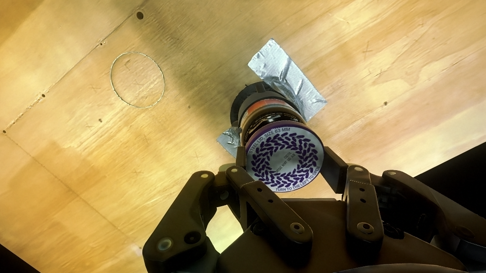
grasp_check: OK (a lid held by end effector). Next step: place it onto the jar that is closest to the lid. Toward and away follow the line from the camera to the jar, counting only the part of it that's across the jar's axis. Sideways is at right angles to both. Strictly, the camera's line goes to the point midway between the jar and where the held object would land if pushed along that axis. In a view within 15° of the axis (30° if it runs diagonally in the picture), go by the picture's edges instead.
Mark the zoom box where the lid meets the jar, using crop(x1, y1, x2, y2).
crop(230, 100, 360, 230)
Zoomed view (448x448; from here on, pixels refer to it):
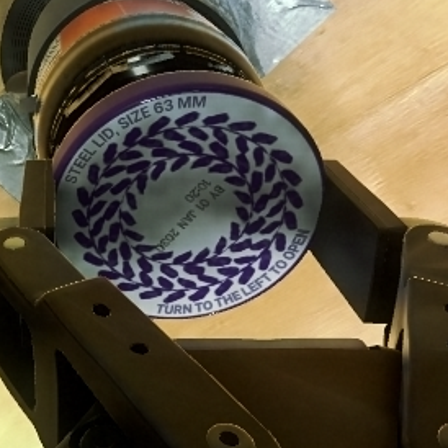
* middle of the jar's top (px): (168, 172)
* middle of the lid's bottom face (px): (178, 192)
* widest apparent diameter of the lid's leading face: 269 px
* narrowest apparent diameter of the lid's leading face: 221 px
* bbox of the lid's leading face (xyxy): [46, 69, 312, 294]
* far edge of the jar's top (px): (209, 265)
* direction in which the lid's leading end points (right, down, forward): [-0.01, -0.45, 0.89]
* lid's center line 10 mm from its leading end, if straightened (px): (186, 210)
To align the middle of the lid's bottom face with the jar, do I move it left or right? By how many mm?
0.4 mm left
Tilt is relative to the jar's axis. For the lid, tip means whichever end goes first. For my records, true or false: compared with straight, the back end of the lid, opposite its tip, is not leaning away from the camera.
False
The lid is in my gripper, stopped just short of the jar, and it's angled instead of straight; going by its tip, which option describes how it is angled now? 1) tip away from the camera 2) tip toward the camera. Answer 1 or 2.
2
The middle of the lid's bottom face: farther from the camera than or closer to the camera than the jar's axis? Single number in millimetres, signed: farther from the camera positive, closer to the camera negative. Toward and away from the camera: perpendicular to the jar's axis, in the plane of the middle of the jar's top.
3.5
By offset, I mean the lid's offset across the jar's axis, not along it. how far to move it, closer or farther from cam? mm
closer, 3.5 mm
